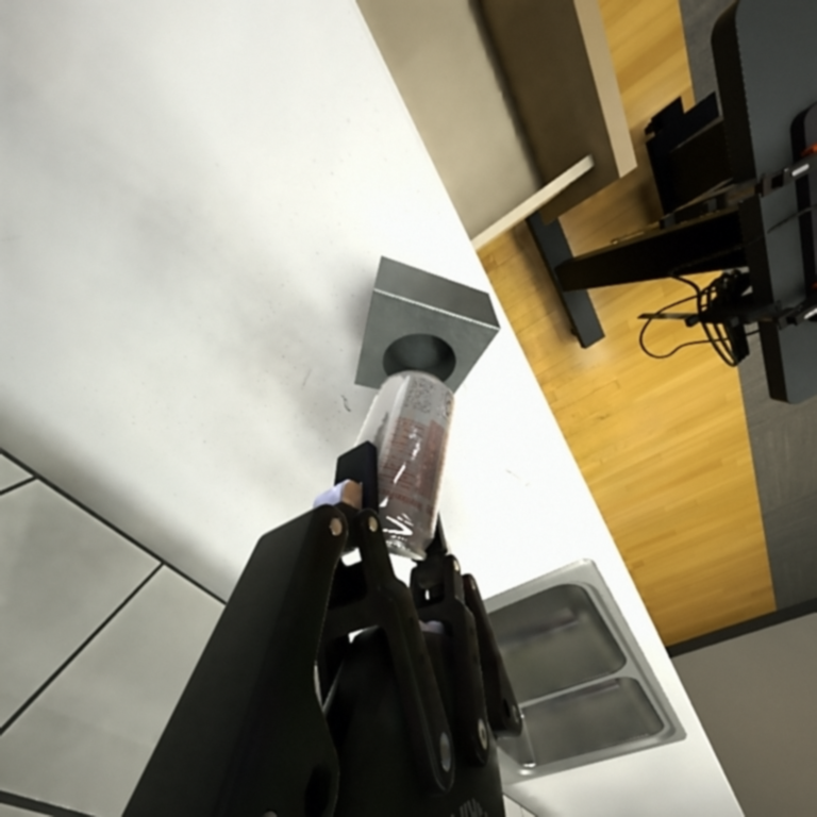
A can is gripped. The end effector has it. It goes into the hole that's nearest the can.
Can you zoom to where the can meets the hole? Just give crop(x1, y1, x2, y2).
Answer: crop(190, 270, 510, 590)
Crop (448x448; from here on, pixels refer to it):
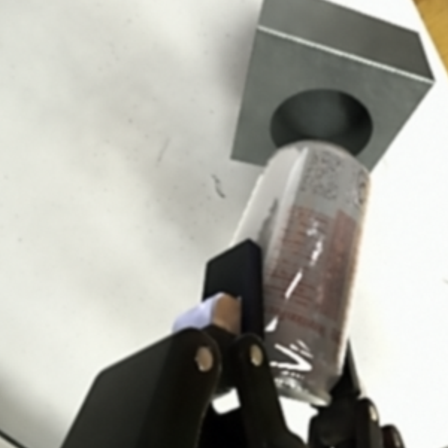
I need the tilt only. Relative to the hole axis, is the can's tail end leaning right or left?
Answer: Left
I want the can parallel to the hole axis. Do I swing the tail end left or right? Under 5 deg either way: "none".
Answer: Right
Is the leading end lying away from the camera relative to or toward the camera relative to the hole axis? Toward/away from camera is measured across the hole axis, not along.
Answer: Away
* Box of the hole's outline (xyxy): [269, 88, 372, 166]
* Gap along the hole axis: 25.4 mm
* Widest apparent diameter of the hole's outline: 103 px
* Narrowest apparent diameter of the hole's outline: 77 px
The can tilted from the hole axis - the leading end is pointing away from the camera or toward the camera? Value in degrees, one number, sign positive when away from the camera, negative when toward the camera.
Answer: -1
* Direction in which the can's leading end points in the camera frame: [0.25, -0.79, 0.57]
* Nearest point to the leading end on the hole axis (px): x=320, y=164
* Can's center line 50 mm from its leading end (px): x=297, y=252
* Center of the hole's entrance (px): x=320, y=132
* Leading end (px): x=321, y=170
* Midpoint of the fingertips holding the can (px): x=282, y=280
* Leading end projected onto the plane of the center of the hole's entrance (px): x=321, y=138
